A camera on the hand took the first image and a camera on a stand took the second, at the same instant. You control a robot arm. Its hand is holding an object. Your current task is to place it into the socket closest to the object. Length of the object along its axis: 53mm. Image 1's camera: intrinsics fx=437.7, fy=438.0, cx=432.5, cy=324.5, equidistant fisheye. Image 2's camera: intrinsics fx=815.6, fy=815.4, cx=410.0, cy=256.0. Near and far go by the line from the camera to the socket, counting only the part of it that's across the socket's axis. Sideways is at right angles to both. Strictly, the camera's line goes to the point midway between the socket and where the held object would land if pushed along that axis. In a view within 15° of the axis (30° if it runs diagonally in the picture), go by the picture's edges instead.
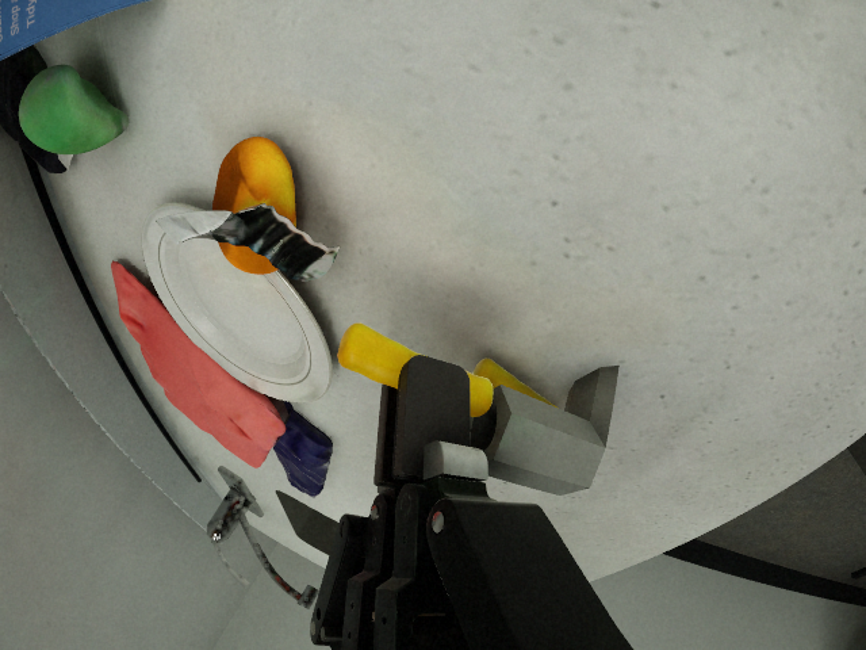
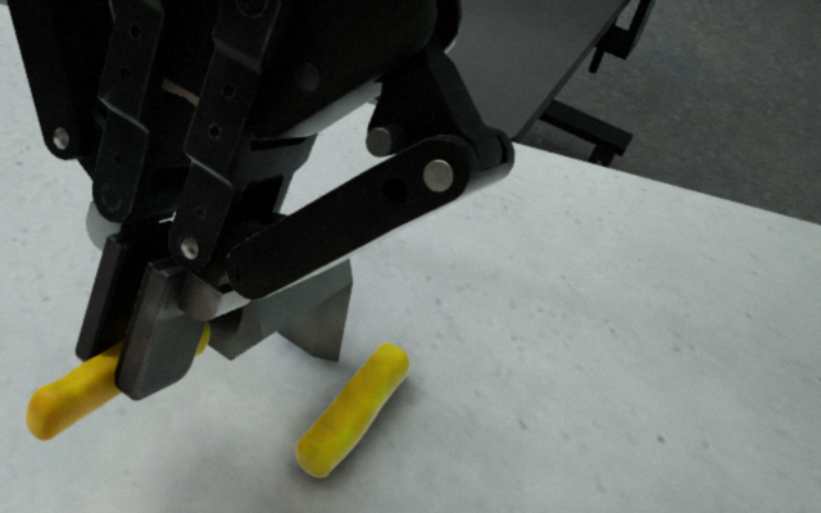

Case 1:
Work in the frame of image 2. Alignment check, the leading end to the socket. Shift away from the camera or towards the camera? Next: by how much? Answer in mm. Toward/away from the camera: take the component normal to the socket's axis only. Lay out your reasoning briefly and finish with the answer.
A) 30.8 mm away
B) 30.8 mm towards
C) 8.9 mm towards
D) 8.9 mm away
Image 2: leading end at (198, 328), socket at (218, 308)
Image 1: leading end at (486, 400), socket at (483, 427)
Let g be the gap along the axis, d the offset away from image 2's camera, and s the offset downward in image 2
s ≈ 2.1 mm
In image 2 it looks 7.4 mm out along the axis: 0.74 g + 0.67 d = 7.4
In image 1 it looks -9.1 mm across the axis (down is positive): -0.99 d - 0.13 s = -9.1
Solving: g = 1.9 mm, d = 8.9 mm
Final answer: C
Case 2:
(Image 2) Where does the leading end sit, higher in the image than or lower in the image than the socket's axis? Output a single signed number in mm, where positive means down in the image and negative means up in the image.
2.1
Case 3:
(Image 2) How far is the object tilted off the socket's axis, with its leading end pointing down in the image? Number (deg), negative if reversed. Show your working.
Leading end at (198, 328)
50 mm back along its center line: (45, 412)
If it were straight, that would be at (47, 415)
The difference has a component of 3.8 px up in the image
At about 4.44 px/mm, that's 3.8 / 4.44 = 0.9 mm
Its back end leans asin(0.9 / 50) = 1° that way, so its leading end points down in the image
Final answer: 1
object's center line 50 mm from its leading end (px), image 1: (352, 344)
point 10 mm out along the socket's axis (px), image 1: (458, 418)
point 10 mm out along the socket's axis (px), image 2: (193, 322)
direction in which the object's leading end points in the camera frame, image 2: [0.48, -0.31, 0.82]
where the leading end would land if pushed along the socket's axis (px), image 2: (203, 326)
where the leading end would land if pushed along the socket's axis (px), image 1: (491, 401)
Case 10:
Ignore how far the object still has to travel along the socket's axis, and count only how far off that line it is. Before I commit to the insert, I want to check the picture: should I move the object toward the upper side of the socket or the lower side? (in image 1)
Move it toward the lower side in the picture.
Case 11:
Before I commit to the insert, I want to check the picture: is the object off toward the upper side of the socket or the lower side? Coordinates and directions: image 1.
It's off toward the upper side in the picture.
